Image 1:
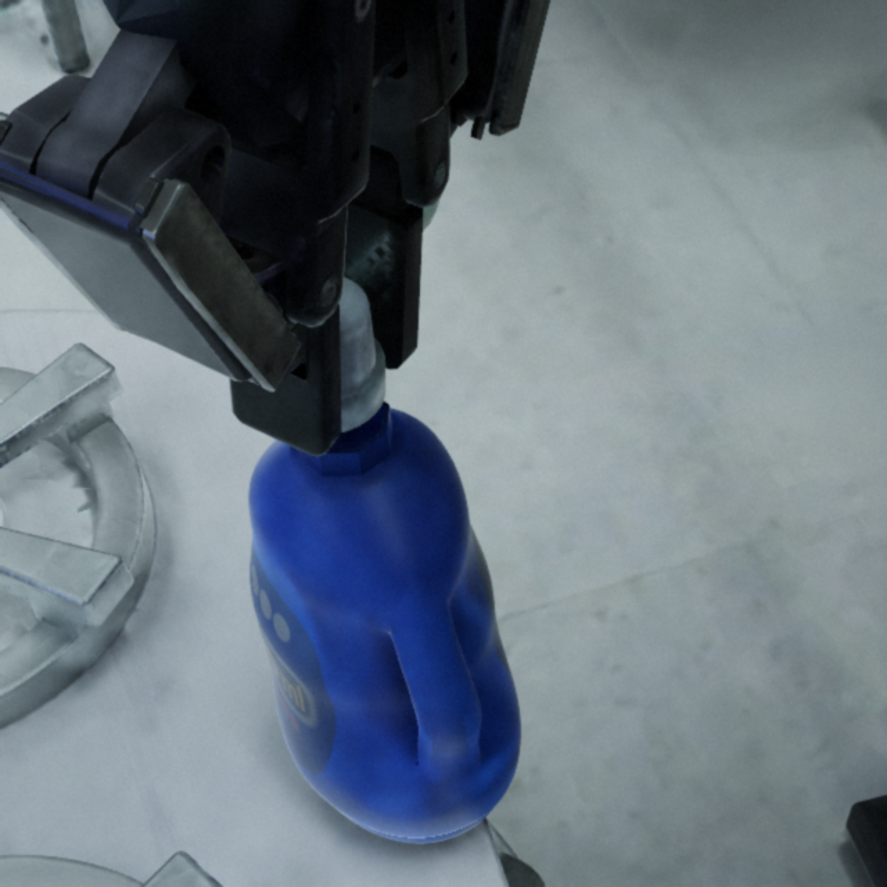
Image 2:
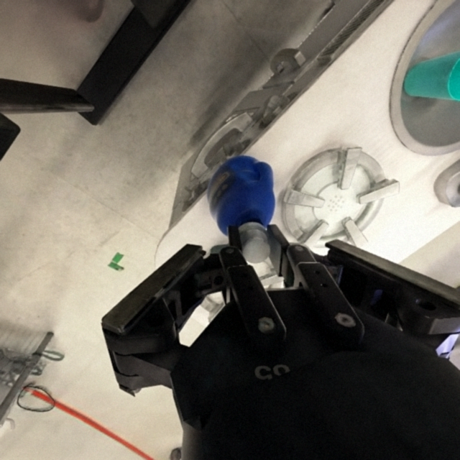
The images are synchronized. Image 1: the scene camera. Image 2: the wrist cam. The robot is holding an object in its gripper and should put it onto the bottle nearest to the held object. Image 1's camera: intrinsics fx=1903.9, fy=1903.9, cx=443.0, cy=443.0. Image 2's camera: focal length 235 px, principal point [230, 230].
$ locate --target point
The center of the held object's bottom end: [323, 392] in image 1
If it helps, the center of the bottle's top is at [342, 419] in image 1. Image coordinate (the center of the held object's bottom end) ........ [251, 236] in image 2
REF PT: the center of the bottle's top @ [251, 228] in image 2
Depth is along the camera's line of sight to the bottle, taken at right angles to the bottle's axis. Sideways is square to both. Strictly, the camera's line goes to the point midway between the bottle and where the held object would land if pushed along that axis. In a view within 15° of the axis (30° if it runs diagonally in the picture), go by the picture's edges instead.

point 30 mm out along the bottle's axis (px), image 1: [322, 307]
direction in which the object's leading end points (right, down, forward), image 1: [-0.02, 0.69, 0.73]
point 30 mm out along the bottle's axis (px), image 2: [260, 250]
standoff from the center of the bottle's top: 5 mm
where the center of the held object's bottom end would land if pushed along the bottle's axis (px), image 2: [249, 233]
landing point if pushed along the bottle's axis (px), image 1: [326, 409]

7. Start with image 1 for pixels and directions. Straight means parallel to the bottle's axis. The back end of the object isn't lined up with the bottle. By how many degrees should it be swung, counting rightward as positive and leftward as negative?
-6°

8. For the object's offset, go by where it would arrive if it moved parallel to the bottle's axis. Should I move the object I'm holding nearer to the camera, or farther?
I should move it nearer.

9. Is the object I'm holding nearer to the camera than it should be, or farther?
It's farther than it should be.

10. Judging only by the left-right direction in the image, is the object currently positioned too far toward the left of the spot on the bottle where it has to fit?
Yes

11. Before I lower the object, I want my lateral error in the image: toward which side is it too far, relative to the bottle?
The left.

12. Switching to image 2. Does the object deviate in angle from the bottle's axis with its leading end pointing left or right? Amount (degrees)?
right, 1 deg

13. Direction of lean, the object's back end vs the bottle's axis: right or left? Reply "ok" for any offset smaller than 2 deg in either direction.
ok
